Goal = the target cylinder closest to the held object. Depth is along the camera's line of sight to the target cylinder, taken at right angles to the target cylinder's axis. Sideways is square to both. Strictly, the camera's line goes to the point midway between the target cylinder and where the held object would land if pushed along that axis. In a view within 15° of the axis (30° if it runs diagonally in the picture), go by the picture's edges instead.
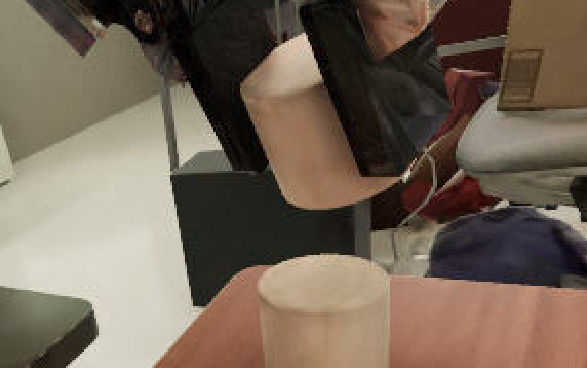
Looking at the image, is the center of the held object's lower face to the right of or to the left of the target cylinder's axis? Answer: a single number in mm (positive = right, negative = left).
6.5
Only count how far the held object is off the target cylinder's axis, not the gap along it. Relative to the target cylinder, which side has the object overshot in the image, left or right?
Right
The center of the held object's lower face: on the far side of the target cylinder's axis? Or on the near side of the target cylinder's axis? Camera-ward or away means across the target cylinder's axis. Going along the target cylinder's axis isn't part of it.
far side
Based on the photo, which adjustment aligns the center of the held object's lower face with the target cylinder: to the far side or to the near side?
near side
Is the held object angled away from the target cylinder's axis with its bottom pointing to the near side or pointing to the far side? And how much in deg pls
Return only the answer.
15° to the far side
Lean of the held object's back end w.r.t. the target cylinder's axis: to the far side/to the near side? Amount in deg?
15° to the near side
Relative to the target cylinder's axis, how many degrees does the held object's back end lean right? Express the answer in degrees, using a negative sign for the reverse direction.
-14
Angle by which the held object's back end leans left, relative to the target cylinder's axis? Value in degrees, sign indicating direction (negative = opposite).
14
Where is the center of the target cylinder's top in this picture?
(320,279)
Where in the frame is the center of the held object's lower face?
(345,169)
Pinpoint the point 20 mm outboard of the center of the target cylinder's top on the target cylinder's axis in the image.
(315,202)
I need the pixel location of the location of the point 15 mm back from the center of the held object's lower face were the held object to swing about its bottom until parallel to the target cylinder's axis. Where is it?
(343,104)
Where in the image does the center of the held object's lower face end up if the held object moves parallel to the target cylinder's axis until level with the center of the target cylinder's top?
(349,258)
